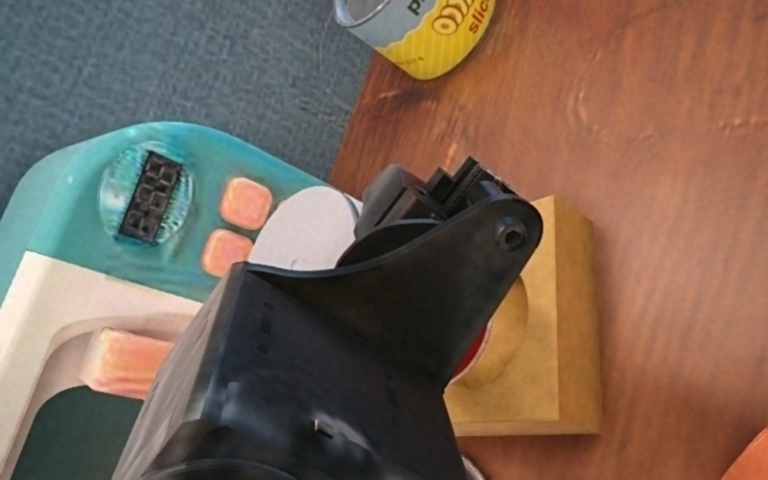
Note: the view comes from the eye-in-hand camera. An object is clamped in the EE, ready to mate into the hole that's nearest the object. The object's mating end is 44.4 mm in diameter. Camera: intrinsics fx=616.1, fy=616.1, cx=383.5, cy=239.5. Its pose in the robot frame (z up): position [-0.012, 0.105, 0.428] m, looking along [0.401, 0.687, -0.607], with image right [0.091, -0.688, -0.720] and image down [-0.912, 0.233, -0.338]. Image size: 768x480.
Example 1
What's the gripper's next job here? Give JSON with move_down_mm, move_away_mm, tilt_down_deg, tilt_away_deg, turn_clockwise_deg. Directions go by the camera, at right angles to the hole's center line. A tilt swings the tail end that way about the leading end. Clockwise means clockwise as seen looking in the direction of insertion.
{"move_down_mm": -4.4, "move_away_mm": 9.1, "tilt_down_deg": 0, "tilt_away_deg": 5, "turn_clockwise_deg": 0}
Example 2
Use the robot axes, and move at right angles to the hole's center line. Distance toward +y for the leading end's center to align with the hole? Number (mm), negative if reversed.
6.4
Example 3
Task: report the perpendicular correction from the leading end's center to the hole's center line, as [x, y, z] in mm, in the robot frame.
[7.8, 6.4, 0.0]
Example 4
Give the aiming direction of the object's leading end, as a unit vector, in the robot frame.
[0.04, 0.07, -1.00]
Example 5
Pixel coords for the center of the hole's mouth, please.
(469, 318)
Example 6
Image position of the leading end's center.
(436, 319)
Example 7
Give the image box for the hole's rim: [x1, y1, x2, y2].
[418, 253, 528, 388]
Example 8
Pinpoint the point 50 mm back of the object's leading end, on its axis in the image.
(322, 276)
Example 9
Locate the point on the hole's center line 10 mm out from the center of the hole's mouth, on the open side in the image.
(451, 311)
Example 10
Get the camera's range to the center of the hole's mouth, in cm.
22.5 cm
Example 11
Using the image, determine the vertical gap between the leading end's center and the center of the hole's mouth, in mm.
24.0 mm
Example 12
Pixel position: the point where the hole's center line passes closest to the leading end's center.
(423, 300)
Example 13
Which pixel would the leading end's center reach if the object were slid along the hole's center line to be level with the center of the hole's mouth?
(483, 337)
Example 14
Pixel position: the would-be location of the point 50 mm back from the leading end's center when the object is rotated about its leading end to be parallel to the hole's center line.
(314, 272)
